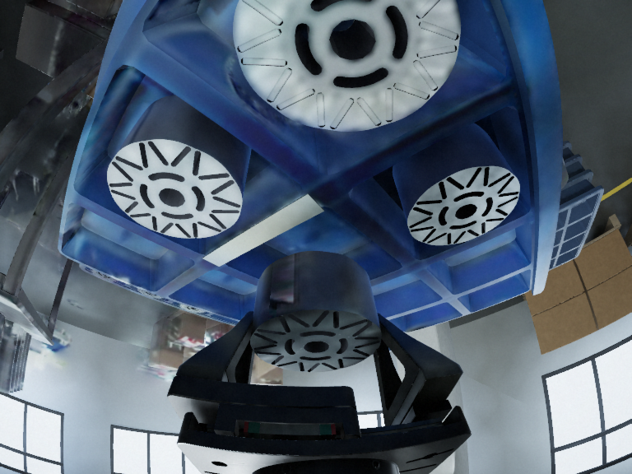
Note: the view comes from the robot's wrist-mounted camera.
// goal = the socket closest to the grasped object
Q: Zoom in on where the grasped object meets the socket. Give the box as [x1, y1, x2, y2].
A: [110, 134, 450, 474]
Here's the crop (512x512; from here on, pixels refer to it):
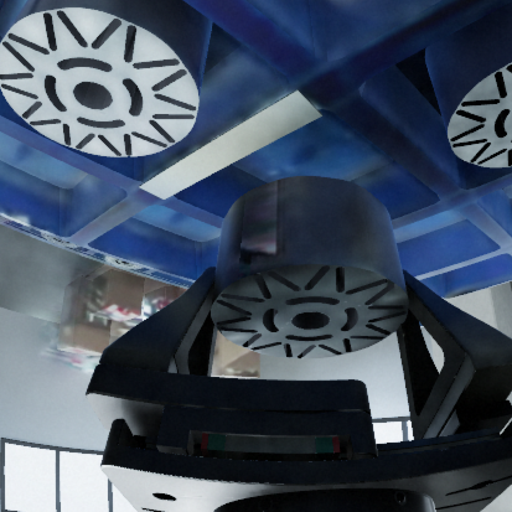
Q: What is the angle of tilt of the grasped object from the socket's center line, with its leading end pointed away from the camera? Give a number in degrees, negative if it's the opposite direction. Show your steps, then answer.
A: If it were straight, the grasped object would be seen about 68° from end-on
It's seen about 51° from end-on
Its rear end leans 68 - 51 = 17° closer to the camera, so its leading end points farther from the camera
Final answer: 17
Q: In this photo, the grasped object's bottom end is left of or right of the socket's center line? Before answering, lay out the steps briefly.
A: Leading end at (306,238), socket at (313,199)
Gap along the axis ≈ 29.5 mm
Pushed straight in, it lands at (304,180)
Its miss has a component of 7.8 px left
Scale that way ≈ 2.04 px/mm
Offset = 7.8 / 2.04 = 3.8 mm
Final answer: Left
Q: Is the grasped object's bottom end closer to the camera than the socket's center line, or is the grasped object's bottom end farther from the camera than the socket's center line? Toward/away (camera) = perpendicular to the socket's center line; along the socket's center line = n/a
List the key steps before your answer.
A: Leading end at (306,238), socket at (313,199)
Gap along the axis ≈ 29.5 mm
Pushed straight in, it lands at (304,180)
Its miss has a component of 19.3 px closer to the camera
Scale that way ≈ 0.98 px/mm
Offset = 19.3 / 0.98 = 19.7 mm
Final answer: Closer
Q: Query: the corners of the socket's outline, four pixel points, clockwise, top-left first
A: (169,195), (326,105), (444,200), (305,250)
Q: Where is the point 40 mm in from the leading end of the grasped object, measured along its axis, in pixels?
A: (310,319)
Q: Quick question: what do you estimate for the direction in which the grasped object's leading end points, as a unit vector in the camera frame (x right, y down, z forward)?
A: [-0.04, -0.63, 0.77]
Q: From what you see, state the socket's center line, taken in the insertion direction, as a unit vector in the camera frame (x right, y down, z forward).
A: [-0.04, -0.83, 0.55]
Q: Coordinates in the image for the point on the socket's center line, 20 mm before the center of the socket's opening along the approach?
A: (315,235)
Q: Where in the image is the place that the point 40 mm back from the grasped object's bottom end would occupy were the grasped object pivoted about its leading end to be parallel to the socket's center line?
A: (311,329)
